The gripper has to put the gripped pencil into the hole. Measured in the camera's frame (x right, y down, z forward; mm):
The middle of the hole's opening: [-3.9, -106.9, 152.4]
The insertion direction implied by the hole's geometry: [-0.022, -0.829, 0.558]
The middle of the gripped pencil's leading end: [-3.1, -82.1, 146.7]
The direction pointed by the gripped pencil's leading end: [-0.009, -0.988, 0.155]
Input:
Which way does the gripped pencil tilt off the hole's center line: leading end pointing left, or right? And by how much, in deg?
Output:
1° right
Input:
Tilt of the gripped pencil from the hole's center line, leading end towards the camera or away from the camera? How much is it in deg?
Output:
25° towards
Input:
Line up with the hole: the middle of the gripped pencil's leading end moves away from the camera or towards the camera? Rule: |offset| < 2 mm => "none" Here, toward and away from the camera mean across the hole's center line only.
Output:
Towards
